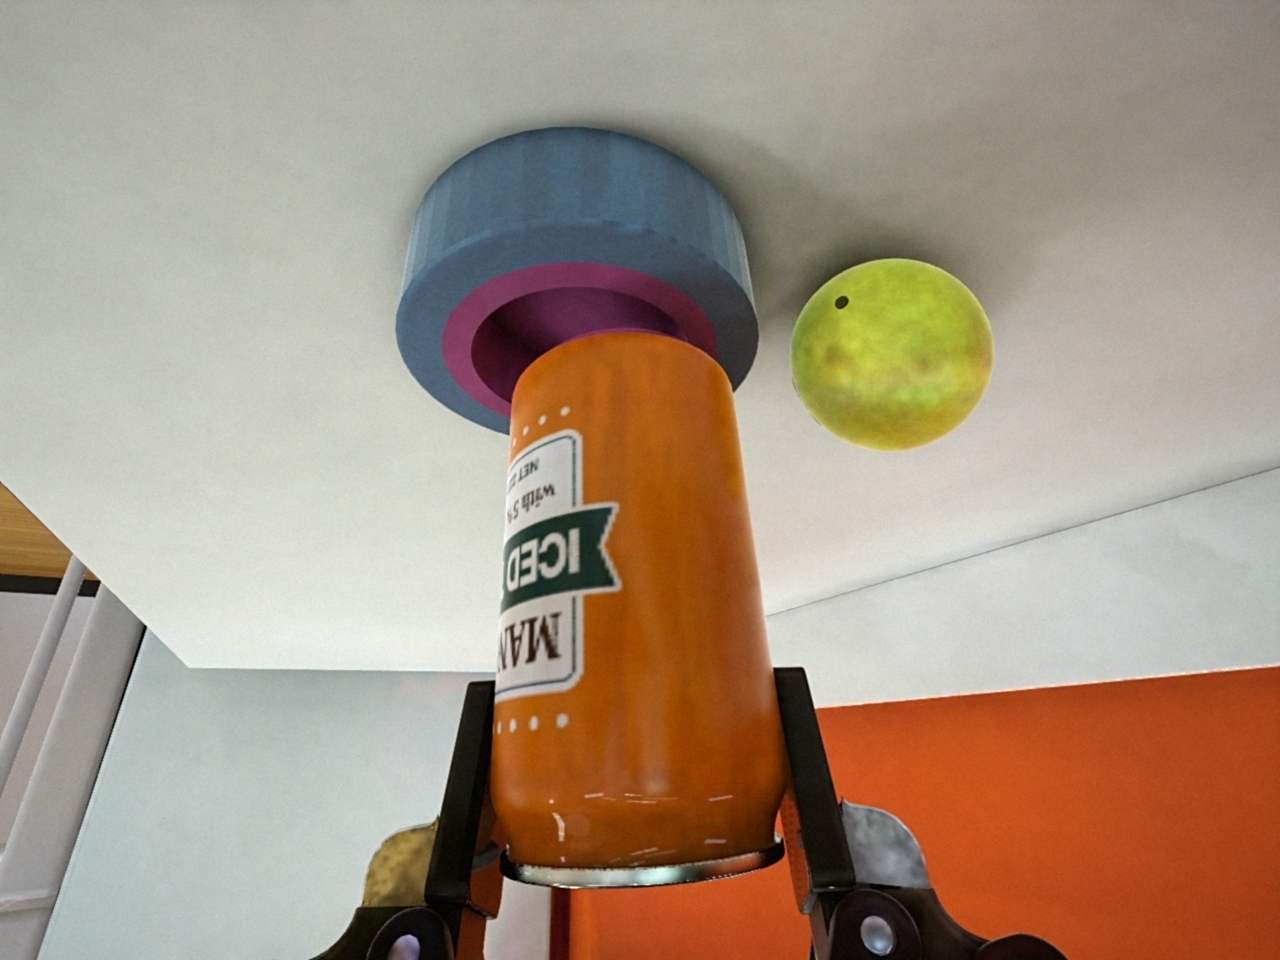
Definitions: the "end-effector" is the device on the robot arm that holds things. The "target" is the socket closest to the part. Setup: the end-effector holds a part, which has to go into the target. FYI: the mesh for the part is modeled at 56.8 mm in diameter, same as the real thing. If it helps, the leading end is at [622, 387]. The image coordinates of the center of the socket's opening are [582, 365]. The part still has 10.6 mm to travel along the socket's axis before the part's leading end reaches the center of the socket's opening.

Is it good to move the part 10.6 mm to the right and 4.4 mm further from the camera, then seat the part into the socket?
Not yet. That move goes the wrong way. Move the part 10.6 mm to the left and 4.4 mm further from the camera. Then guide it straight in.
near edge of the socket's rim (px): [577, 286]
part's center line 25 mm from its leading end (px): [626, 471]
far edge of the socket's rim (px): [586, 420]
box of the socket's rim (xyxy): [471, 286, 689, 420]
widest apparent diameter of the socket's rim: 219 px
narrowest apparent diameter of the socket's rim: 133 px
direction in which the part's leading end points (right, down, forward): [-0.05, -0.90, 0.43]
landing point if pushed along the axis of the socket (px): [621, 355]
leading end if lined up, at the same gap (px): [583, 397]
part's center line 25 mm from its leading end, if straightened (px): [625, 472]
